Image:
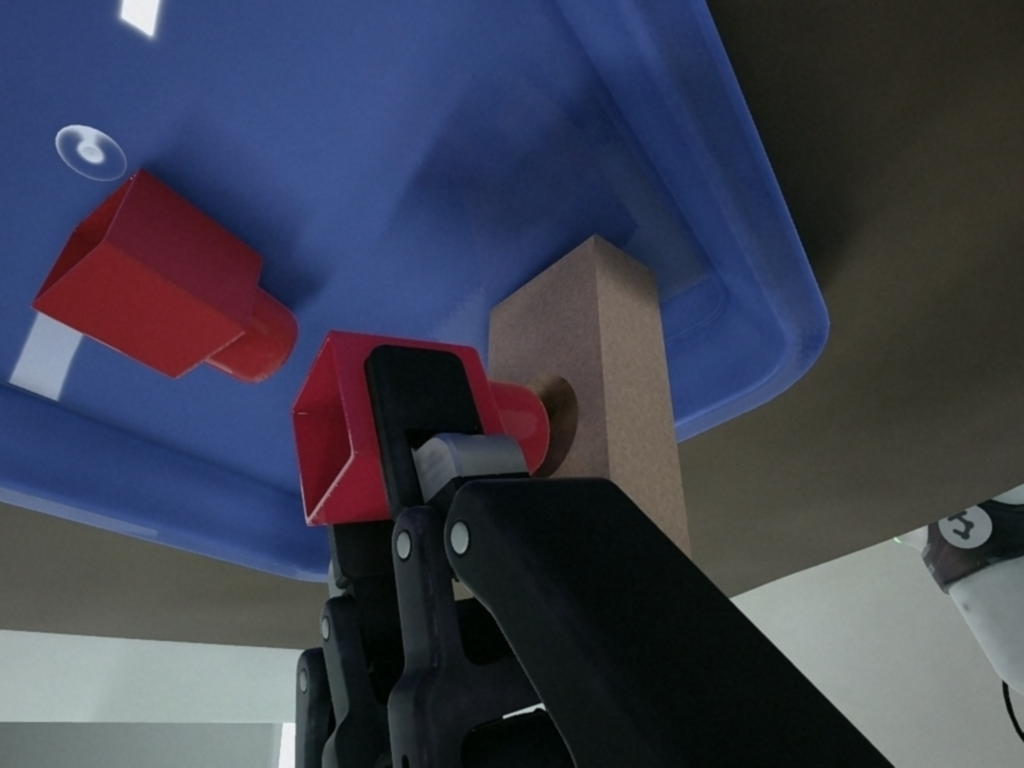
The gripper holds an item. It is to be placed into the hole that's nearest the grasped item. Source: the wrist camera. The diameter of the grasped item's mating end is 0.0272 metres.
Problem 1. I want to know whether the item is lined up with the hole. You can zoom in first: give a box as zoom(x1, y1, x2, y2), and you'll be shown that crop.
zoom(250, 220, 630, 600)
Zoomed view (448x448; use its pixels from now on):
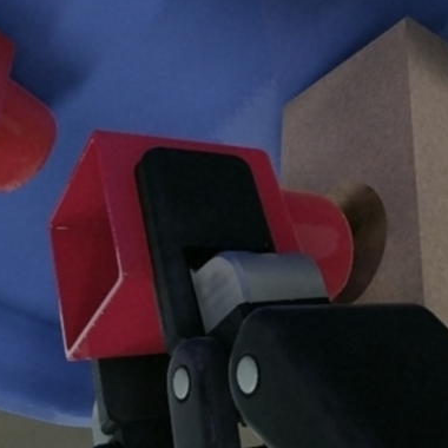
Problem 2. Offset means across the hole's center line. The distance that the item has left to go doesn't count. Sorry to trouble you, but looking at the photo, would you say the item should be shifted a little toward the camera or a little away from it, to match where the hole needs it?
away
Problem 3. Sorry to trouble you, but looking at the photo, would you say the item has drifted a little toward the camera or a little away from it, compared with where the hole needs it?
toward
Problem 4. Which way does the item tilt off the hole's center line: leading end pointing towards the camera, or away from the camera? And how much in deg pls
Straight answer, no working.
3.1° away
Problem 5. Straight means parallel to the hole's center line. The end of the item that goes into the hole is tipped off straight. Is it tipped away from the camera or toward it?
away
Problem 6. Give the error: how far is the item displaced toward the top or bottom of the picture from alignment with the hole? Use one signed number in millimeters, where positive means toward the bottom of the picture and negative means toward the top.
+2.2 mm
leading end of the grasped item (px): [324, 250]
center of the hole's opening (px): [339, 245]
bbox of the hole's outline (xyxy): [297, 182, 386, 312]
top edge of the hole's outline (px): [360, 182]
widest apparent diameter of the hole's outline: 134 px
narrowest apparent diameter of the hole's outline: 82 px
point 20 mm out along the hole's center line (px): [271, 221]
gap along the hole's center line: 4.1 mm
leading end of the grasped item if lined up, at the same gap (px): [326, 241]
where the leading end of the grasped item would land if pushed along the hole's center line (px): [338, 255]
